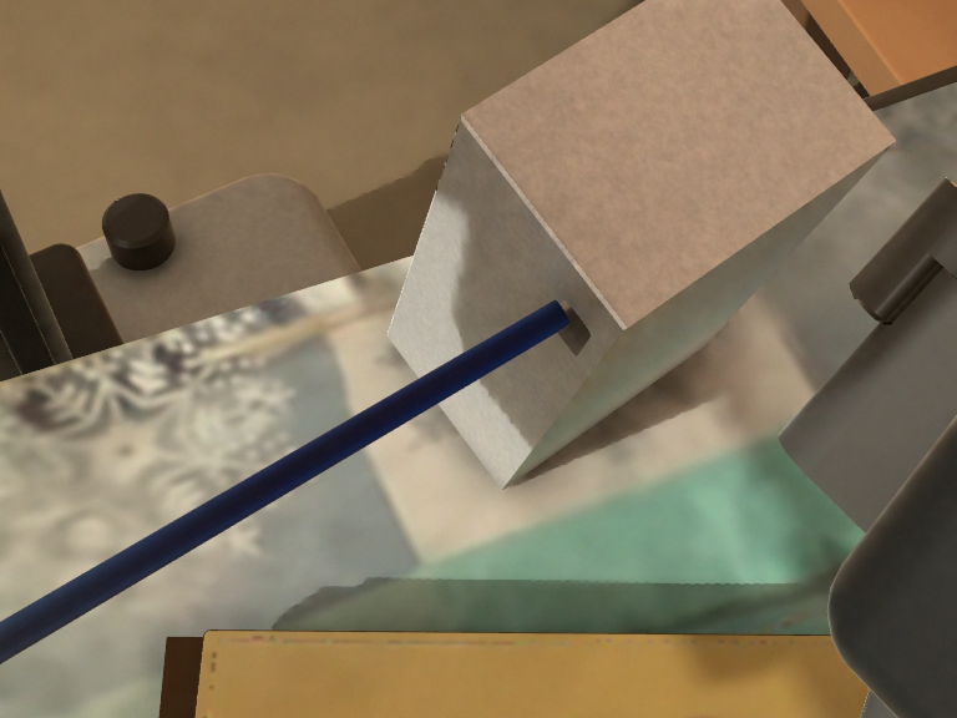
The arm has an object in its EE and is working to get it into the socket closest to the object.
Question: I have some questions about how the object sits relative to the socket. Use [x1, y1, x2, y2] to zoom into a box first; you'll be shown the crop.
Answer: [390, 210, 660, 480]
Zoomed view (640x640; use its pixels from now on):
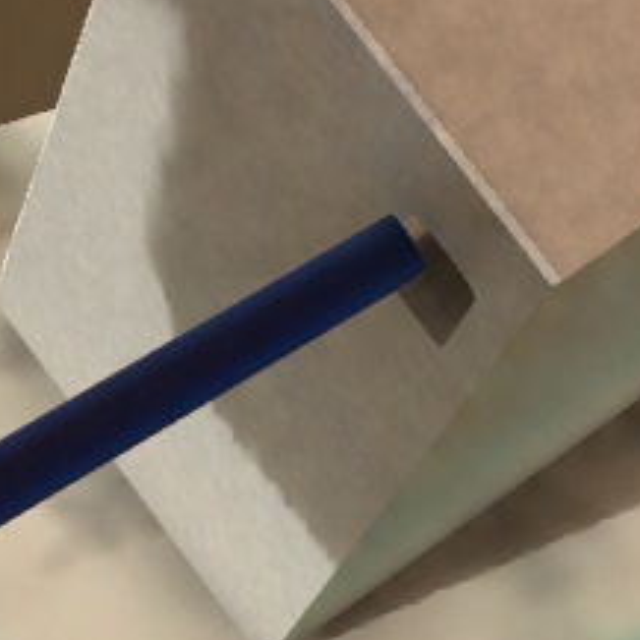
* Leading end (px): (381, 258)
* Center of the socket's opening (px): (426, 280)
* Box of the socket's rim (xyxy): [376, 208, 479, 350]
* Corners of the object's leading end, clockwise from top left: (331, 247), (396, 208), (432, 270), (366, 306)
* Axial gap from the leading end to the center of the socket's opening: 0.003 m
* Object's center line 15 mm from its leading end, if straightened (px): (198, 383)
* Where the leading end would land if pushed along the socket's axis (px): (418, 233)
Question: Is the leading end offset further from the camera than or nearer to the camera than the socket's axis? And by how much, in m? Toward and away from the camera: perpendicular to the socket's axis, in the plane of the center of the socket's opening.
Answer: 0.003 m nearer
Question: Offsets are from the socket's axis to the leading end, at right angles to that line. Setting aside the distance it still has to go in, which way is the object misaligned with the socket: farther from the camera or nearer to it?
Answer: Nearer
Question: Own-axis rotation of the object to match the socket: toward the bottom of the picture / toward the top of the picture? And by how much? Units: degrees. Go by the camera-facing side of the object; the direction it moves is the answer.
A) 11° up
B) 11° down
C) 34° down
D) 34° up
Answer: A
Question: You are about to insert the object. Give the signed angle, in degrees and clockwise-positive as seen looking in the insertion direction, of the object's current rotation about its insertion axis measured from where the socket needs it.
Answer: +11°
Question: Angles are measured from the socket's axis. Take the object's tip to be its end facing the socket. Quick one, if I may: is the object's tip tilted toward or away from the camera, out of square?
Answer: Away
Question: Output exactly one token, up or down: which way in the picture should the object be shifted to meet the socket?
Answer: down
